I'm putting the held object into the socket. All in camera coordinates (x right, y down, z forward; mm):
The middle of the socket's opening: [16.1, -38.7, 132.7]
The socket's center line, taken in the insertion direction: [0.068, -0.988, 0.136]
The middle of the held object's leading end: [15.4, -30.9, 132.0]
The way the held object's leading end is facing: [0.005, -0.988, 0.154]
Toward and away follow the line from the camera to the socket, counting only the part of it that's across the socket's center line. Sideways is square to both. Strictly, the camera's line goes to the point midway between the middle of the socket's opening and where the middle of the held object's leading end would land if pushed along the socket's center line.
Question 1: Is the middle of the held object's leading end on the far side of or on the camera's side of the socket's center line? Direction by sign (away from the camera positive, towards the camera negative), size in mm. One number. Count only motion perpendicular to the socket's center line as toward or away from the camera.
0.3

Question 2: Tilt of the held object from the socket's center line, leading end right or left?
left

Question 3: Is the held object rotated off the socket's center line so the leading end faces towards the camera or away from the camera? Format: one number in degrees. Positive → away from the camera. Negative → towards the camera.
1
